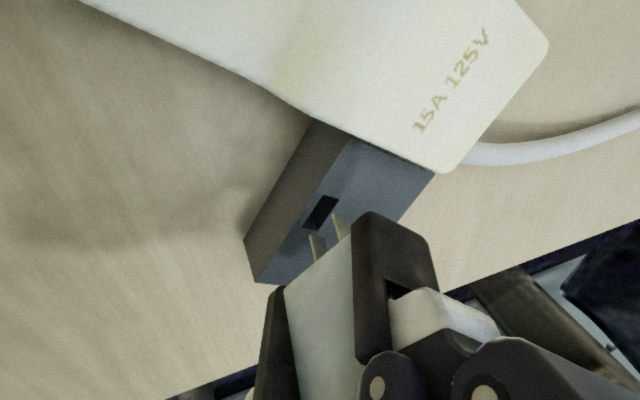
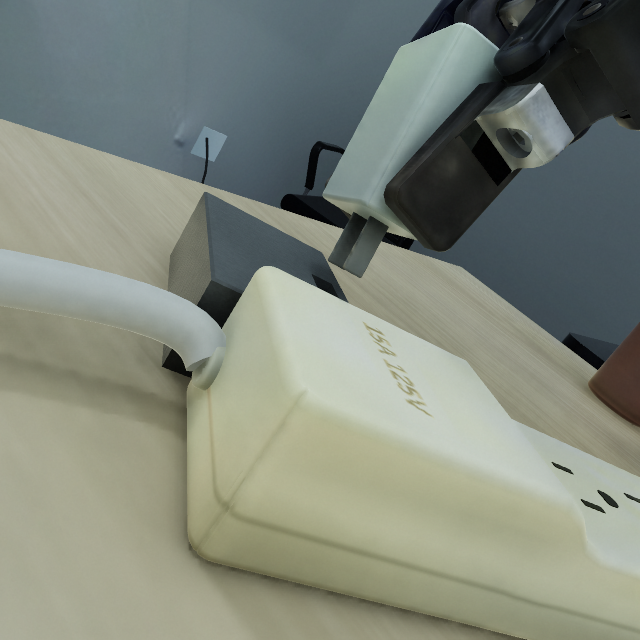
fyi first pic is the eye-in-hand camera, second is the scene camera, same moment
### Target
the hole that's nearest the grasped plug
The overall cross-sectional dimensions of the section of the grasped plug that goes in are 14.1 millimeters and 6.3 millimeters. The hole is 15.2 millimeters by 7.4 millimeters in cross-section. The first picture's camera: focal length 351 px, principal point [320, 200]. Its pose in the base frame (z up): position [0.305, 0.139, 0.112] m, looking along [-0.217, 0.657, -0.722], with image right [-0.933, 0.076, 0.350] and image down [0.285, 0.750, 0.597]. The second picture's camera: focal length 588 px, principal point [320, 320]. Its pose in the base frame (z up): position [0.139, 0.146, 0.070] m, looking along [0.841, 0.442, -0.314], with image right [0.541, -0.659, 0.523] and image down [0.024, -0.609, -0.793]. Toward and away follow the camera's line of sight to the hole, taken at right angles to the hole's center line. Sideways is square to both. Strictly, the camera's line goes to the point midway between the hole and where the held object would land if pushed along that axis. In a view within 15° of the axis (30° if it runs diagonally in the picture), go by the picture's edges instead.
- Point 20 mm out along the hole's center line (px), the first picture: [343, 253]
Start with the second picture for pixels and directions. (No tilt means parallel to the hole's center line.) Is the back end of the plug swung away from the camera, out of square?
Yes
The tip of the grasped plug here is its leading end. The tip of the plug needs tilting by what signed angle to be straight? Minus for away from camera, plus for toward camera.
-14°
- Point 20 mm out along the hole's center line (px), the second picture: [365, 230]
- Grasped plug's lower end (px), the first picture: [327, 225]
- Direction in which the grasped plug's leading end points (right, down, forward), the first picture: [-0.20, -0.76, 0.61]
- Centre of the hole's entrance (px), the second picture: [326, 289]
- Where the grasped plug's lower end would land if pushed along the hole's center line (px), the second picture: [329, 291]
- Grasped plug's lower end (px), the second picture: [343, 269]
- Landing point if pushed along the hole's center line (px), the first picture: [319, 211]
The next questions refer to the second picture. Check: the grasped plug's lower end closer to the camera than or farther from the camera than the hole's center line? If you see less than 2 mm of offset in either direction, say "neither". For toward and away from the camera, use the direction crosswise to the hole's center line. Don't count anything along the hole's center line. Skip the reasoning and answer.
neither
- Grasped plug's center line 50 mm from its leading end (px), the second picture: [431, 107]
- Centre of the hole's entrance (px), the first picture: [320, 213]
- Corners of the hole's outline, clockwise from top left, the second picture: [311, 273], [331, 283], [343, 306], [321, 295]
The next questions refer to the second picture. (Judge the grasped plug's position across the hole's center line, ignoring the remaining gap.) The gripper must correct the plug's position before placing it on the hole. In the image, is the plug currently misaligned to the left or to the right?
To the right
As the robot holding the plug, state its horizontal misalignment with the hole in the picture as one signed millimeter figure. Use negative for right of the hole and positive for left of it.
-1 mm
